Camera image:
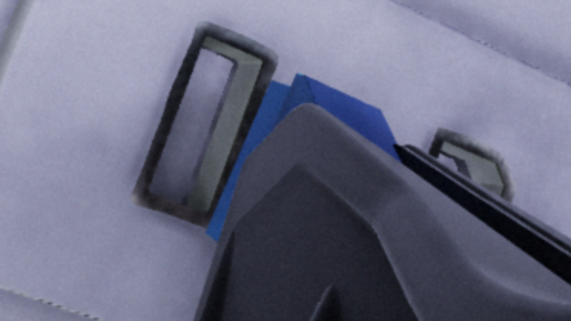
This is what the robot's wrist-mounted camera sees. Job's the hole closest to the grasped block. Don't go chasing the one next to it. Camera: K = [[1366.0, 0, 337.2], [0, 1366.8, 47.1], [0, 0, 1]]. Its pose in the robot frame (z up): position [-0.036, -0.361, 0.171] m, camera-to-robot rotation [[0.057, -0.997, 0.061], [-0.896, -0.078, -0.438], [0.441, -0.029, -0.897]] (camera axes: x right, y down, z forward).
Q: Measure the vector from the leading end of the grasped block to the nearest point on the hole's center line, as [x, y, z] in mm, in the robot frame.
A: [4.3, 1.0, 0.0]

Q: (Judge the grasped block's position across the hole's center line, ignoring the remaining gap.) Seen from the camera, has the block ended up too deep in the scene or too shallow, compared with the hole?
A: Too deep

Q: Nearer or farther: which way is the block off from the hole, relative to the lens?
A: Farther
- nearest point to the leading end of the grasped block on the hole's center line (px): (257, 127)
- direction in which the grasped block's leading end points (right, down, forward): [-0.38, -0.09, 0.92]
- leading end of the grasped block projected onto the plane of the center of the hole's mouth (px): (213, 160)
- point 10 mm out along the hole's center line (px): (239, 126)

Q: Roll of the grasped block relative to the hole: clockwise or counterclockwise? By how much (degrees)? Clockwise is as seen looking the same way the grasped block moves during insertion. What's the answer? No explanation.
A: 1° clockwise
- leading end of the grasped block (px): (264, 166)

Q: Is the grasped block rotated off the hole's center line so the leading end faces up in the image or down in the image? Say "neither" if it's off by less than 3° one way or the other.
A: up

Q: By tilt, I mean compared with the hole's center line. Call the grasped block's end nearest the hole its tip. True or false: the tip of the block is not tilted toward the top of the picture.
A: False
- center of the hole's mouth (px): (207, 124)

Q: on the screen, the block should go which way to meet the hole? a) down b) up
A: b

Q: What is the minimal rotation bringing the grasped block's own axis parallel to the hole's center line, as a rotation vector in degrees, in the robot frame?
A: [3, 7, 0]

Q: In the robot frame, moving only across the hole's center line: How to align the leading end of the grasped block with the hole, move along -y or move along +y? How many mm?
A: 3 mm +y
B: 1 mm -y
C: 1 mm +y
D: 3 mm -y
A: C
